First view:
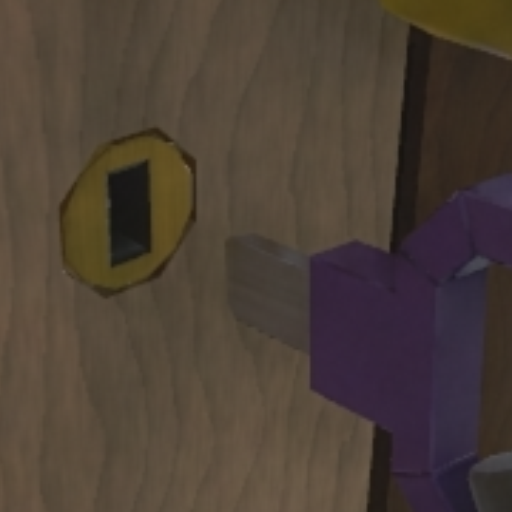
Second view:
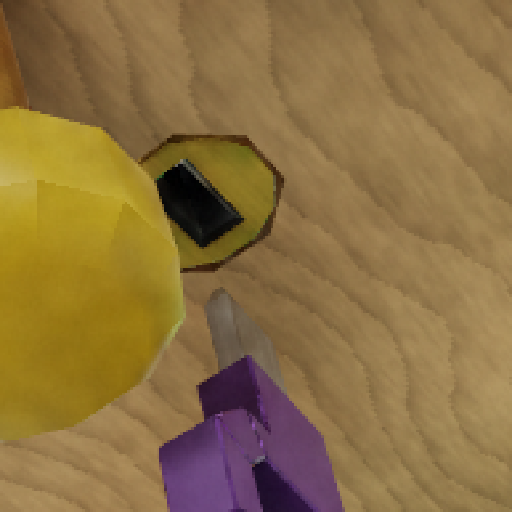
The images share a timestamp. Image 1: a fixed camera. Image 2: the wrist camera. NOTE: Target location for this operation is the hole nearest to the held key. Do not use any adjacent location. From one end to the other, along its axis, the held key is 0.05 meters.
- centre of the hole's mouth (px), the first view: (129, 214)
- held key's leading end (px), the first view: (230, 270)

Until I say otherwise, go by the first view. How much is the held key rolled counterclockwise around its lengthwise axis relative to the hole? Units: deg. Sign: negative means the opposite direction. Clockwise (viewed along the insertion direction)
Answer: 0
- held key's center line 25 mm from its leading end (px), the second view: (279, 481)
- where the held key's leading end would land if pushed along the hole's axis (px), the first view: (131, 212)

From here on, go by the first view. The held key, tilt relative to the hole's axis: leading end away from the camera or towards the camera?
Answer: away

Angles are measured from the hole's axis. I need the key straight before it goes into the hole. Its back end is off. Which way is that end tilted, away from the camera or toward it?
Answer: Toward the camera.
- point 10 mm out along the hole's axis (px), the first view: (184, 246)
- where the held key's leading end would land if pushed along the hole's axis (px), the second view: (195, 203)
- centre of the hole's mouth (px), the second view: (193, 205)
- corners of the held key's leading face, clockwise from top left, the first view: (219, 235), (238, 229), (240, 303), (222, 310)

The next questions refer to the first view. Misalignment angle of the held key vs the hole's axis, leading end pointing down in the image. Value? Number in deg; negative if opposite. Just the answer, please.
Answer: 4

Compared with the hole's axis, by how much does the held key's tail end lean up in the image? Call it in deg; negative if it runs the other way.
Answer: 4
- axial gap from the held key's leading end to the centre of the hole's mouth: 17.1 mm
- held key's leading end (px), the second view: (235, 310)
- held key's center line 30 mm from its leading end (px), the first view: (451, 369)
